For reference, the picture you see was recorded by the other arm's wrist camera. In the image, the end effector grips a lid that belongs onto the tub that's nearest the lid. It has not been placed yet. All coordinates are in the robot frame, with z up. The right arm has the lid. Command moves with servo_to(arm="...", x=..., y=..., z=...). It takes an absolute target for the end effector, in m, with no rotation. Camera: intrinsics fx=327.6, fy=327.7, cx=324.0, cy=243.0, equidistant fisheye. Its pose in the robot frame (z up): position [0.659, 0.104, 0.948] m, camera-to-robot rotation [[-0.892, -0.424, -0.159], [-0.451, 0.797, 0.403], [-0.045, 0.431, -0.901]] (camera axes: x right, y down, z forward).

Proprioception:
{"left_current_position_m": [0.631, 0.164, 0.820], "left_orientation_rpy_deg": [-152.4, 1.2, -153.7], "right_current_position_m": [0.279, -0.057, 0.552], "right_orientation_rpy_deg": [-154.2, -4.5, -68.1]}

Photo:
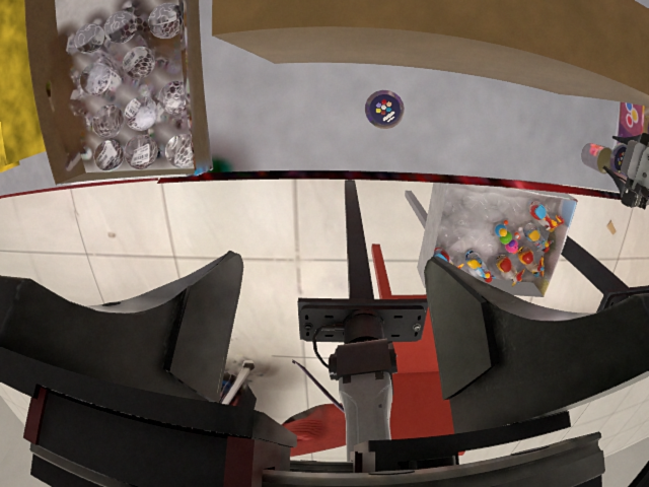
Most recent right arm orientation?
[-154.2, -4.5, -68.1]

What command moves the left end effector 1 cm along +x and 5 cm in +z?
servo_to(arm="left", x=0.641, y=0.164, z=0.870)
